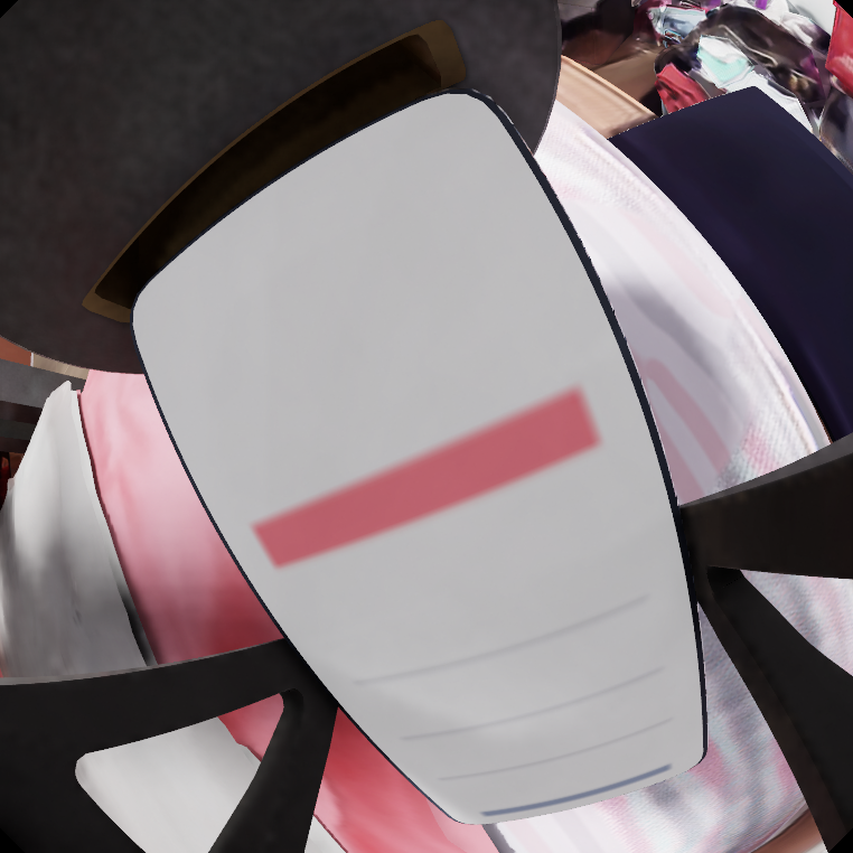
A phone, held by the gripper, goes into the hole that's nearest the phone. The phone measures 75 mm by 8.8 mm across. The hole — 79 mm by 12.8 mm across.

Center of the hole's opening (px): [240, 178]
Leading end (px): [274, 188]
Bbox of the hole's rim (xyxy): [91, 30, 444, 311]
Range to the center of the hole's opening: 7.9 cm
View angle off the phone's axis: 57°
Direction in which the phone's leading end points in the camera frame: [-0.43, -0.90, -0.11]
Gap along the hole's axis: 7.5 mm
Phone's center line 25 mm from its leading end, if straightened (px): [307, 295]
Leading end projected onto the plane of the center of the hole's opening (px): [267, 166]
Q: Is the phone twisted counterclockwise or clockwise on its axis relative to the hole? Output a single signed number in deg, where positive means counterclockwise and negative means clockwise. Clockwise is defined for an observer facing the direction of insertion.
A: -1
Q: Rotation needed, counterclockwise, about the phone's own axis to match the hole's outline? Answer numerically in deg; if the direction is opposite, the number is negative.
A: 1
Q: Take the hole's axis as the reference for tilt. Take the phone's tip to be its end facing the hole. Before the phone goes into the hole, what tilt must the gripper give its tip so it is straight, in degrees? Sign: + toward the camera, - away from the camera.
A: -20°
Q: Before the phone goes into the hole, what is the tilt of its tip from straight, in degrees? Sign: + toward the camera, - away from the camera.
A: +20°
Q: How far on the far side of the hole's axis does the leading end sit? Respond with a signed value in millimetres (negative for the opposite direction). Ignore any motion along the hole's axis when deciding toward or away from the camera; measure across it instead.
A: -0.9
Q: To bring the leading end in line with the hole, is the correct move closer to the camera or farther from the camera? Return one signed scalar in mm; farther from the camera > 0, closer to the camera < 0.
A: 0.9
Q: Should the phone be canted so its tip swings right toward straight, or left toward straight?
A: Right
